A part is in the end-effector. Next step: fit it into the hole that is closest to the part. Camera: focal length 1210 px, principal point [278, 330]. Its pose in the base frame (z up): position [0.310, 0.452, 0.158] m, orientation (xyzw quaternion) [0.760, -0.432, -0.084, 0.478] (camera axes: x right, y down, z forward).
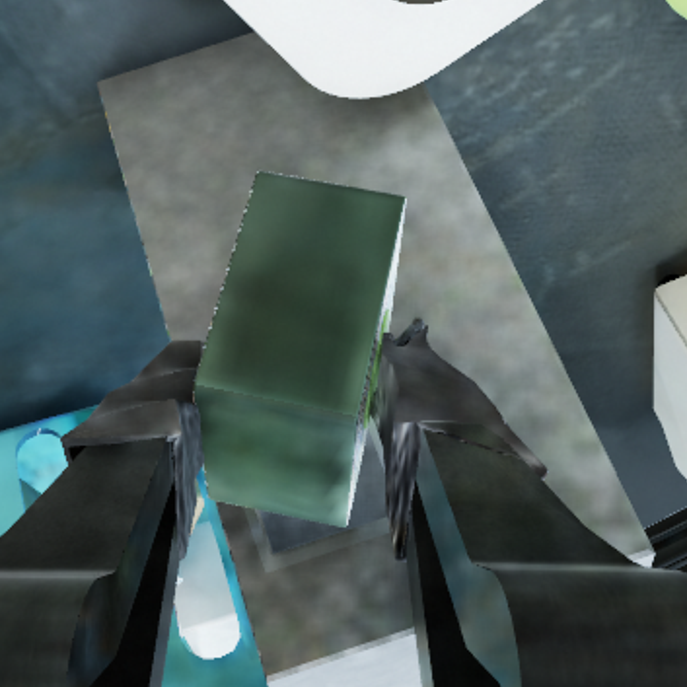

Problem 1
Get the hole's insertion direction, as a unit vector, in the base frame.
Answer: [-0.67, -0.75, 0.00]
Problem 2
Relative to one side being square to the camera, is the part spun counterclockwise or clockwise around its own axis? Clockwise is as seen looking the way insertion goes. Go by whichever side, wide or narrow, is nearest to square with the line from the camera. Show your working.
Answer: Across its leading end, its midline runs from [237, 398] to [368, 424]
Square to the camera, that would run from [235, 410] to [369, 413]
So it's rolled about 11° clockwise
=> clockwise
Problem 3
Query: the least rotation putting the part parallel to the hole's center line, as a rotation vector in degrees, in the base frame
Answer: [-2, 1, 7]
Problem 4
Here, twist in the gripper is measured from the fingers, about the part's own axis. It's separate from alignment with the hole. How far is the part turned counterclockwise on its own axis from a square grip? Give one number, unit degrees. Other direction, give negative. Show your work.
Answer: Across its leading end, its midline runs from [237, 398] to [368, 424]
Square in the fingers, that would run from [235, 411] to [369, 412]
So it's rolled about 12° clockwise
=> -12
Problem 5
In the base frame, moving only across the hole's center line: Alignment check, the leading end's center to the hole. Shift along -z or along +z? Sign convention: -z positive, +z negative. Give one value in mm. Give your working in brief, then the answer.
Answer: Move right ≈ -0.5 mm, along [0.74, -0.67, 0.07]
Move to the far side ≈ -0.2 mm, along [0.05, -0.04, -1.00]
z: -0.5 × 0.07 + -0.2 × -1.0 = 0.2 mm
=> -0.2
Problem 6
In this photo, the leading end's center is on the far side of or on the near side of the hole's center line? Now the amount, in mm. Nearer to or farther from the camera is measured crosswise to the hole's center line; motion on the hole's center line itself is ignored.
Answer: far side, 0.2 mm
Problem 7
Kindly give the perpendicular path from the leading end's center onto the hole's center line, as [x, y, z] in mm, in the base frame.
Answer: [-0.4, 0.3, 0.2]
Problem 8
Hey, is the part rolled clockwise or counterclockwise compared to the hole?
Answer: clockwise
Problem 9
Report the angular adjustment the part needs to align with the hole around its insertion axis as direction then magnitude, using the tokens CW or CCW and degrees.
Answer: CCW 29
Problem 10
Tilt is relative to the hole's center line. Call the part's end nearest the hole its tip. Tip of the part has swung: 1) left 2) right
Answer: 1
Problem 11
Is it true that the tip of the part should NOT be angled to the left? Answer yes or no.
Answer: yes
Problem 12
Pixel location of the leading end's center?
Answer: [302, 411]
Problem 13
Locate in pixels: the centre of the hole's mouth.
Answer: [304, 428]
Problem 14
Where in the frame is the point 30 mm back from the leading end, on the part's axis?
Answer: [304, 313]
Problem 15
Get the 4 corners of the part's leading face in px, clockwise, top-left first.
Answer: [263, 304], [389, 327], [346, 531], [208, 502]
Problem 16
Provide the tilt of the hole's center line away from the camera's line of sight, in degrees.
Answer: 27°
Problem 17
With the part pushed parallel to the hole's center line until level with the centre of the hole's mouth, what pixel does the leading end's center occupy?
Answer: [306, 426]
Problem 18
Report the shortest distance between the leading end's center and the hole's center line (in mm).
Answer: 0.5 mm
